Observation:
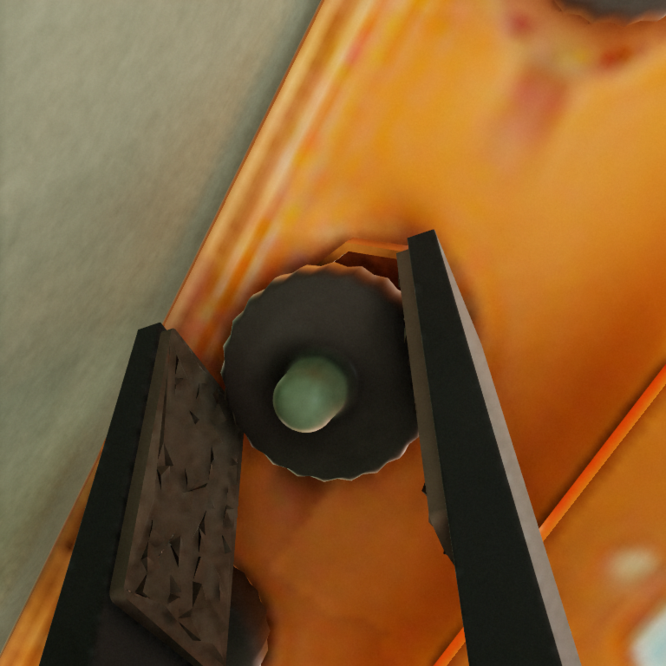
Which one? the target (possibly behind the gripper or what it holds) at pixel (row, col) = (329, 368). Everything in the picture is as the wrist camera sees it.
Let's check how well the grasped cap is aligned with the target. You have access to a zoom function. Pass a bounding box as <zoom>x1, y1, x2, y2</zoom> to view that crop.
<zoom>150, 180, 530, 560</zoom>
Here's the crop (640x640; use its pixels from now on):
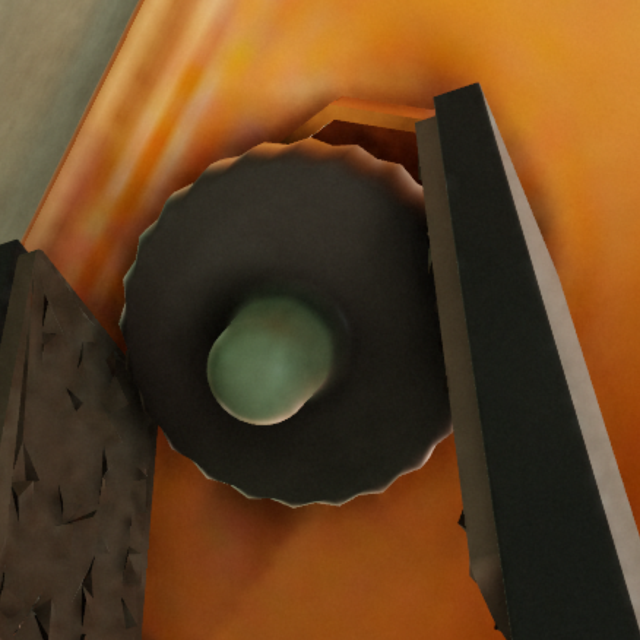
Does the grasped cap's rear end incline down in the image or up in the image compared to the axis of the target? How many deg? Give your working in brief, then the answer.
Leading end at [312, 313]
20 mm back along its center line: [264, 367]
If it were straight, that would be at [259, 378]
The difference has a component of 12.1 px up in the image
At about 10.9 px/mm, that's 12.1 / 10.9 = 1.1 mm
Its rear end leans asin(1.1 / 20) = 3° that way, so its leading end points down in the image
Answer: Up, 3 deg
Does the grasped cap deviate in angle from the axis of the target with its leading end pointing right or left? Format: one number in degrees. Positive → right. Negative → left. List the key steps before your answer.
Leading end at [312, 313]
20 mm back along its center line: [264, 367]
If it were straight, that would be at [259, 378]
The difference has a component of 4.7 px right
At about 11.16 px/mm, that's 4.7 / 11.16 = 0.4 mm
Its rear end leans asin(0.4 / 20) = 1° that way, so its leading end points left
Answer: -1
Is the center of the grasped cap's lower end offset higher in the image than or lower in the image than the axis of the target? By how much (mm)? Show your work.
Leading end at [312, 313], target at [368, 250]
Gap along the axis ≈ 3.1 mm
Pushed straight on, it lands at [318, 305]
Its miss has a component of 57.2 px down in the image
Scale that way ≈ 9.41 px/mm
Offset = 57.2 / 9.41 = 6.1 mm
Answer: Lower, 6.1 mm
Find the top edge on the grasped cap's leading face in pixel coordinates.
[314, 136]
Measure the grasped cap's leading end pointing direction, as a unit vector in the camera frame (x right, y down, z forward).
[0.21, -0.19, 0.96]
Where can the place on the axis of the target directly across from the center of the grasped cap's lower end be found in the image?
[362, 258]
